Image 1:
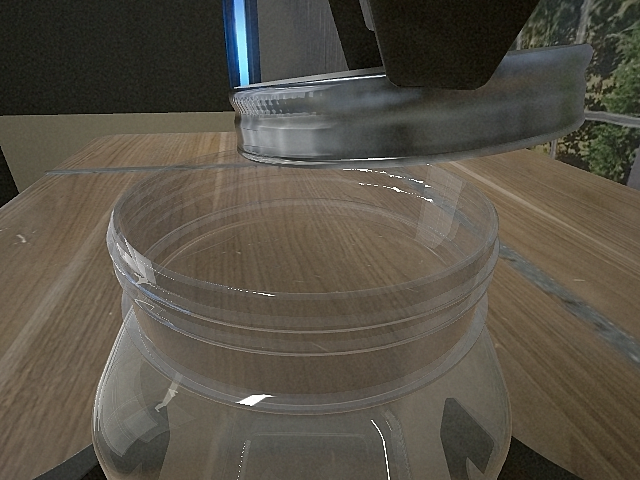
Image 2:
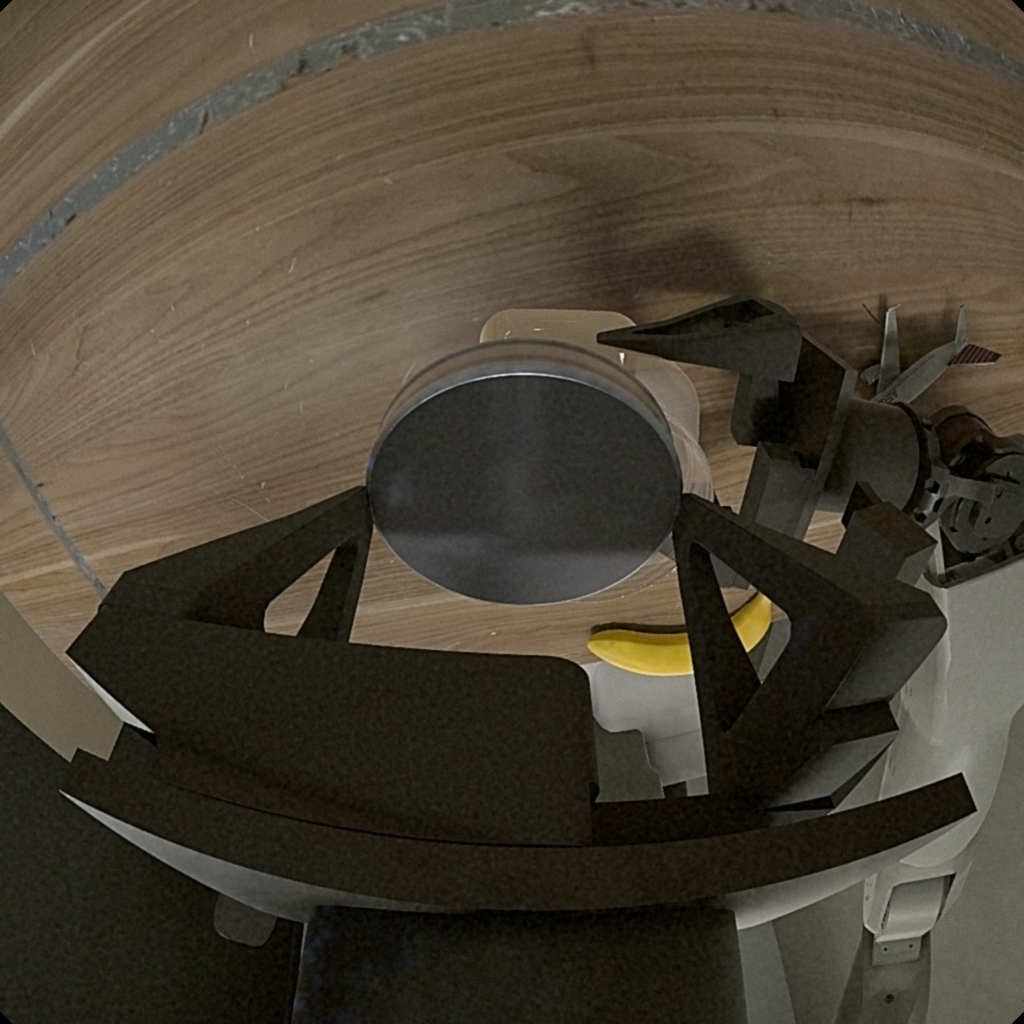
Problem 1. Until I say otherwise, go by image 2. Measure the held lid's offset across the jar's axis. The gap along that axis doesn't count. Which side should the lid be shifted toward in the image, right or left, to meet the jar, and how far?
Right, 20 mm
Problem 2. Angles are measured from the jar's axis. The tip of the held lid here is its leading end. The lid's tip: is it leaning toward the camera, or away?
toward
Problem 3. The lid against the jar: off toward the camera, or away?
toward the camera
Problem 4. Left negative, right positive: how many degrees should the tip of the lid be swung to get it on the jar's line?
-6°
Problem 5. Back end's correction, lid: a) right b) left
a
